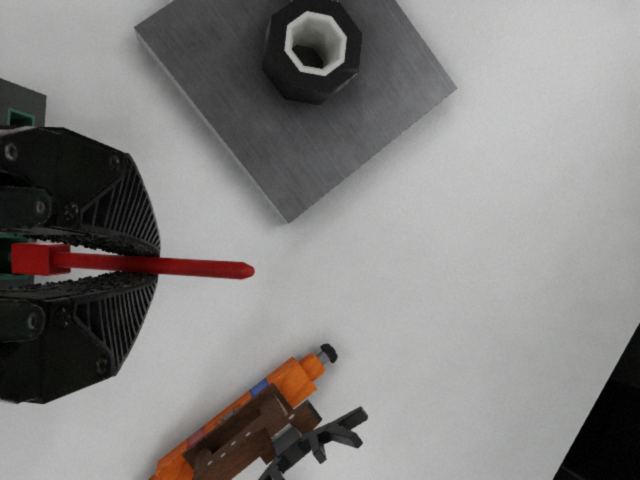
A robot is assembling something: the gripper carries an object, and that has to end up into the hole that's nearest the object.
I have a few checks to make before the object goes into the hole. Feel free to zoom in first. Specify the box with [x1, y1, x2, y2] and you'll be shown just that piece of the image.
[0, 210, 110, 320]
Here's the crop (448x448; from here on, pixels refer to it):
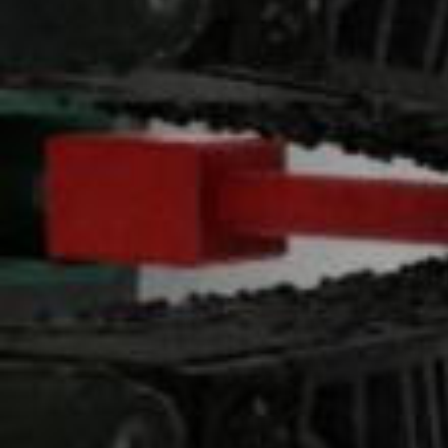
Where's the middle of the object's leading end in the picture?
[45, 189]
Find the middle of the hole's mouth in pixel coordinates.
[49, 190]
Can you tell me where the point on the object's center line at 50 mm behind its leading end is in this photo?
[428, 213]
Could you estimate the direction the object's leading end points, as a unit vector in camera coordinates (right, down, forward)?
[-0.93, -0.03, 0.38]
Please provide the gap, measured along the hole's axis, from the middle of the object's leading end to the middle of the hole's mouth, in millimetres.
5 mm
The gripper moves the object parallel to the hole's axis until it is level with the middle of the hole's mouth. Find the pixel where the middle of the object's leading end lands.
[10, 187]
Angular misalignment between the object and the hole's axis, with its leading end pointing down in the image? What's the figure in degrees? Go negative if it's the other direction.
0.3
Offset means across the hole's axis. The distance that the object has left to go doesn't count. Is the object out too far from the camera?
No
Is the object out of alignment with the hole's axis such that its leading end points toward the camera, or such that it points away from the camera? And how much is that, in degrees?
away, 4.3 degrees
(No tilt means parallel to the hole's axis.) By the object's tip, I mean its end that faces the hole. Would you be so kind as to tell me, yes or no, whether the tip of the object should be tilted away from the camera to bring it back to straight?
No
